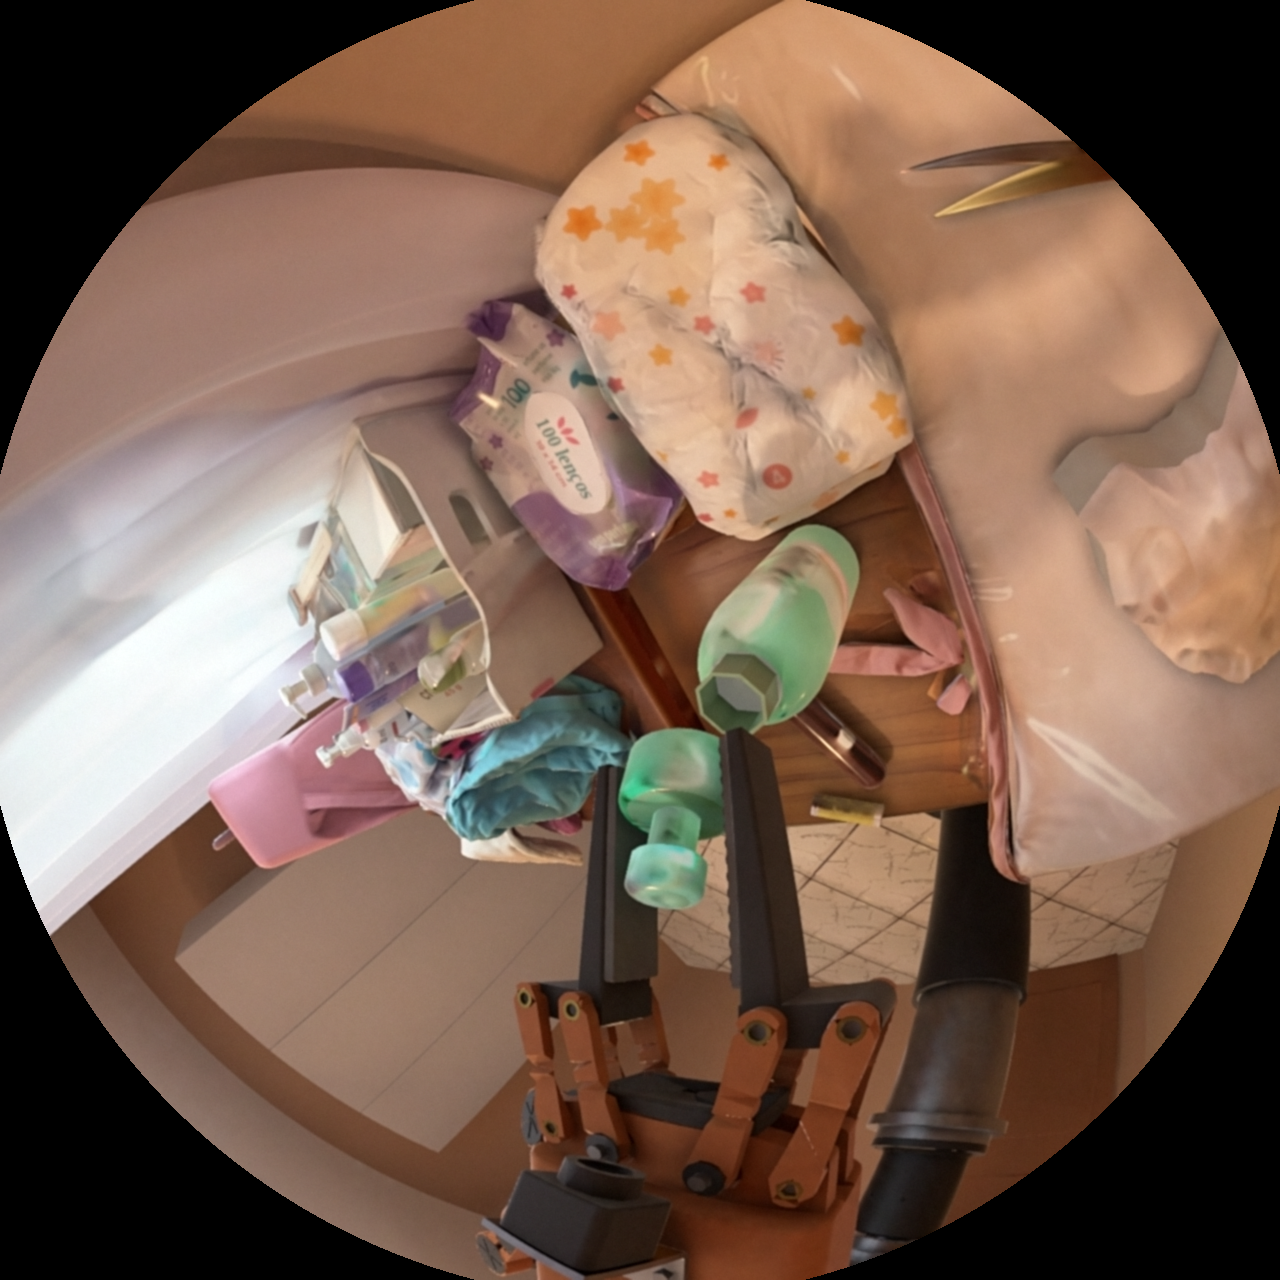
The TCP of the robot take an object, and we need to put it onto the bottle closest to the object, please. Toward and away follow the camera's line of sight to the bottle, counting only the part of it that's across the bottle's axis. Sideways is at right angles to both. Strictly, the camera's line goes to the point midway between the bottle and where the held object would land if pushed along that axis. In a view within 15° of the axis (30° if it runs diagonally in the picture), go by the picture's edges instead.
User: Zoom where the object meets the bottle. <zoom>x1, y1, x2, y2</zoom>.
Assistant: <zoom>450, 600, 820, 970</zoom>
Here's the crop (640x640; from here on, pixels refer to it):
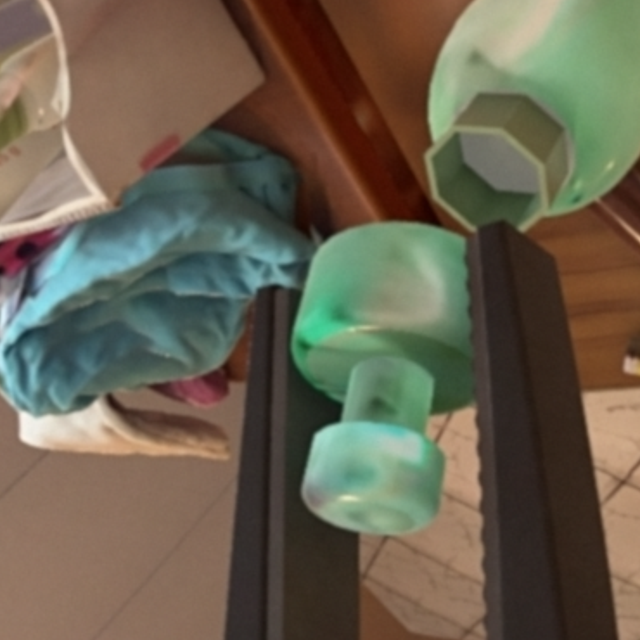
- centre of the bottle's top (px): [485, 182]
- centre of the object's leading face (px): [408, 284]
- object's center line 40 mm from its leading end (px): [369, 504]
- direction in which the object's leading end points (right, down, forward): [0.20, -0.62, 0.76]
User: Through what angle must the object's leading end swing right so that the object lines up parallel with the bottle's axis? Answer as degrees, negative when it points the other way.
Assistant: 21
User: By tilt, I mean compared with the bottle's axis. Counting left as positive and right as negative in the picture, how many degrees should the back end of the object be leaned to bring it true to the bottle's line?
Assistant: 21°
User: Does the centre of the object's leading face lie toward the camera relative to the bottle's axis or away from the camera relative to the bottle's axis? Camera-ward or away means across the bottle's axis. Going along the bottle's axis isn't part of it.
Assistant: toward
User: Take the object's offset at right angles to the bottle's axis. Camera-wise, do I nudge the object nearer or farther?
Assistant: farther
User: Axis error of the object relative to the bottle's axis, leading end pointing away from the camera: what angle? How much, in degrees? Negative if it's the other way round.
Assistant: -1
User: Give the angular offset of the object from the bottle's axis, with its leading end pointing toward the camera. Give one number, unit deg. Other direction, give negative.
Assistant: 1
